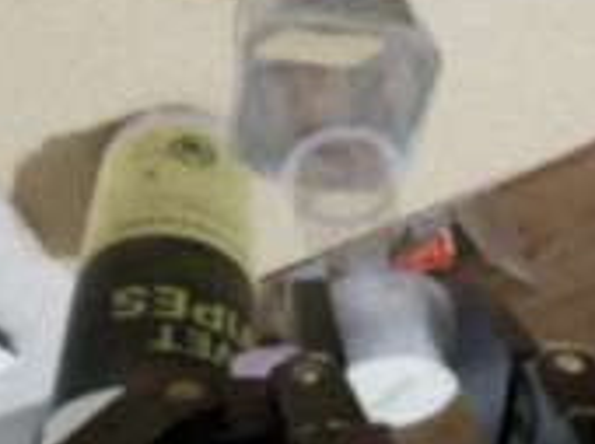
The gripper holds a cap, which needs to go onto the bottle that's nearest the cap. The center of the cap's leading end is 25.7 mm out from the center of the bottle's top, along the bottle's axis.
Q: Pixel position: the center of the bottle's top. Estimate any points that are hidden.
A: [350, 229]

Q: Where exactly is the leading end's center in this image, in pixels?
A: [376, 313]

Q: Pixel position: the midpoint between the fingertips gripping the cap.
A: [388, 322]

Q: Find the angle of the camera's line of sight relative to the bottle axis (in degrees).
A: 41 degrees

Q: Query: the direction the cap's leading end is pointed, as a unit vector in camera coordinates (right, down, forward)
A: [-0.04, -0.69, 0.72]

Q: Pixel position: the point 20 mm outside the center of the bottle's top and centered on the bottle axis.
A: [358, 286]

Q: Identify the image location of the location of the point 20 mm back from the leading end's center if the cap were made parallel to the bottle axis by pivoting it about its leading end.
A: [386, 382]

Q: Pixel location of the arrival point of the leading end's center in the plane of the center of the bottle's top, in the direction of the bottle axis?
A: [365, 237]

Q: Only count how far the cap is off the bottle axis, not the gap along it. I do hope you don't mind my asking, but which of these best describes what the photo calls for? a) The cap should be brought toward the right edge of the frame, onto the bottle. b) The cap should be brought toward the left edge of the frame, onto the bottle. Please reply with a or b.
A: b

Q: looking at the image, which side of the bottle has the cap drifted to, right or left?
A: right

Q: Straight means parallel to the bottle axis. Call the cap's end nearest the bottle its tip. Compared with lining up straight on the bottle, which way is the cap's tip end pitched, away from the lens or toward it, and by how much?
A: Toward the lens, 7°

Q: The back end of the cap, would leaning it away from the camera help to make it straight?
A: No

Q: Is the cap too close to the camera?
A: No.
